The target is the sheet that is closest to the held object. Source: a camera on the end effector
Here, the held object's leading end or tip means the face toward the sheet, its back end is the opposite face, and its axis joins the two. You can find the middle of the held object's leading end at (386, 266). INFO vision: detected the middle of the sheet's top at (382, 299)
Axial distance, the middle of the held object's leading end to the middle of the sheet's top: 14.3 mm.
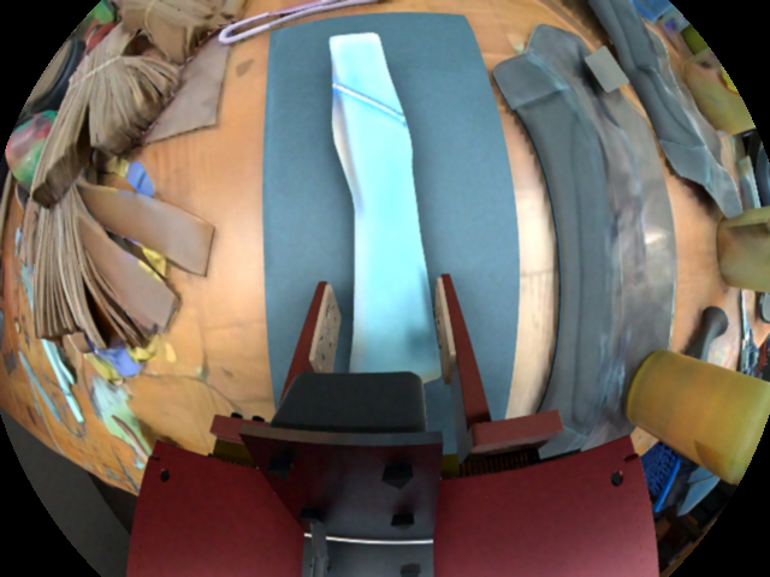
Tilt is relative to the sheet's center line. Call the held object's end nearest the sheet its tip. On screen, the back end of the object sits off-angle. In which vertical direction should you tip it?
Up

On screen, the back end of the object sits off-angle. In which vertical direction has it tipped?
Down

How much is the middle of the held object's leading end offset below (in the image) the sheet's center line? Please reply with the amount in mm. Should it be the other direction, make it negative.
-17

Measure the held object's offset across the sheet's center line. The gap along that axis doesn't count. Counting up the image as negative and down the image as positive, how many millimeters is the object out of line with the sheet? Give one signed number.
-17 mm

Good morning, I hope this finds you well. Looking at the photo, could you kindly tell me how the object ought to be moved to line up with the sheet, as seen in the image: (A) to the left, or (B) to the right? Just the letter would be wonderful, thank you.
A
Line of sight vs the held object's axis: 8 degrees
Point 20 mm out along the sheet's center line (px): (381, 305)
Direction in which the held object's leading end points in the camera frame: [0.08, -0.19, 0.98]
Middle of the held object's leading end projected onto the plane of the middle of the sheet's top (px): (386, 266)
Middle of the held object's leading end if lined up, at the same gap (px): (381, 303)
